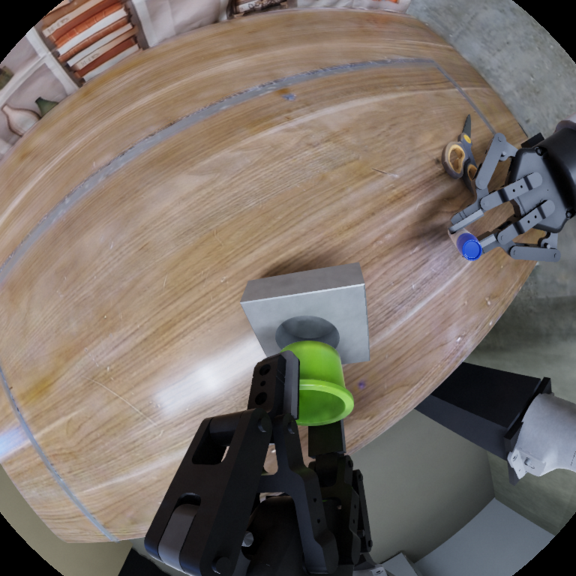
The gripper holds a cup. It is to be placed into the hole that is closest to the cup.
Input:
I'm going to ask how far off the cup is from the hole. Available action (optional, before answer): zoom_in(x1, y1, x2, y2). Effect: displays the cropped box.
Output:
zoom_in(250, 290, 390, 430)
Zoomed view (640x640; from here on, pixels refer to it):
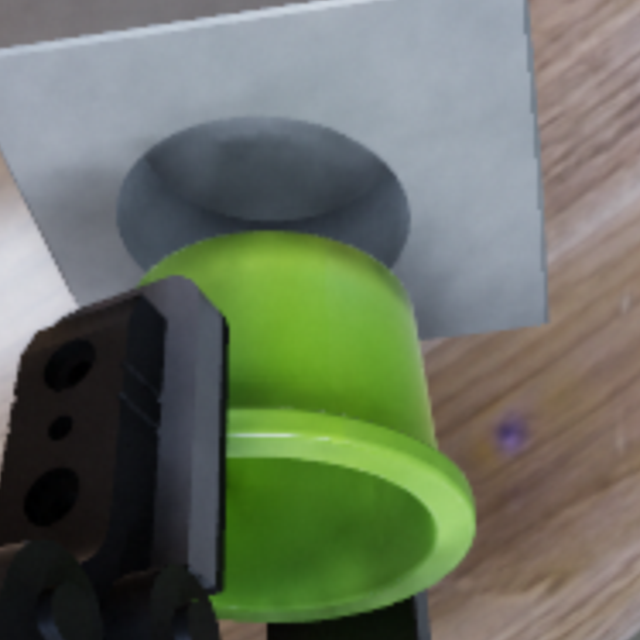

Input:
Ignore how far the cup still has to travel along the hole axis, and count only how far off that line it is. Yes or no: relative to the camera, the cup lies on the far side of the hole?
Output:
Yes

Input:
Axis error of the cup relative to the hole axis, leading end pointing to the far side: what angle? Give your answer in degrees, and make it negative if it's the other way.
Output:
0

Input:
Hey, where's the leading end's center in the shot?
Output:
(271, 323)

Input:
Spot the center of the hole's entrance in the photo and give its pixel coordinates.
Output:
(262, 225)

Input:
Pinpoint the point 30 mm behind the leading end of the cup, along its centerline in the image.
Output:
(264, 510)

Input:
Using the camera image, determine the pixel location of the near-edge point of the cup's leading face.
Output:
(277, 227)

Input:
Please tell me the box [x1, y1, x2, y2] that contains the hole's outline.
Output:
[115, 117, 410, 315]

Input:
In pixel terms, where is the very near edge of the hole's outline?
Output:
(267, 116)

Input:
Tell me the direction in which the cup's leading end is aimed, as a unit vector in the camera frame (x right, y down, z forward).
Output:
[0.08, -0.58, 0.81]

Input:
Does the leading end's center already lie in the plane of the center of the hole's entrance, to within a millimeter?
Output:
No

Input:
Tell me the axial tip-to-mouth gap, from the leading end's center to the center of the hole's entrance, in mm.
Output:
16.1 mm

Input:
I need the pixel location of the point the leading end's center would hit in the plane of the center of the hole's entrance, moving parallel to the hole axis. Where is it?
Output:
(275, 238)

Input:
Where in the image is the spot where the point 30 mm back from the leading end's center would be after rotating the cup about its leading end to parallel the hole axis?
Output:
(260, 511)
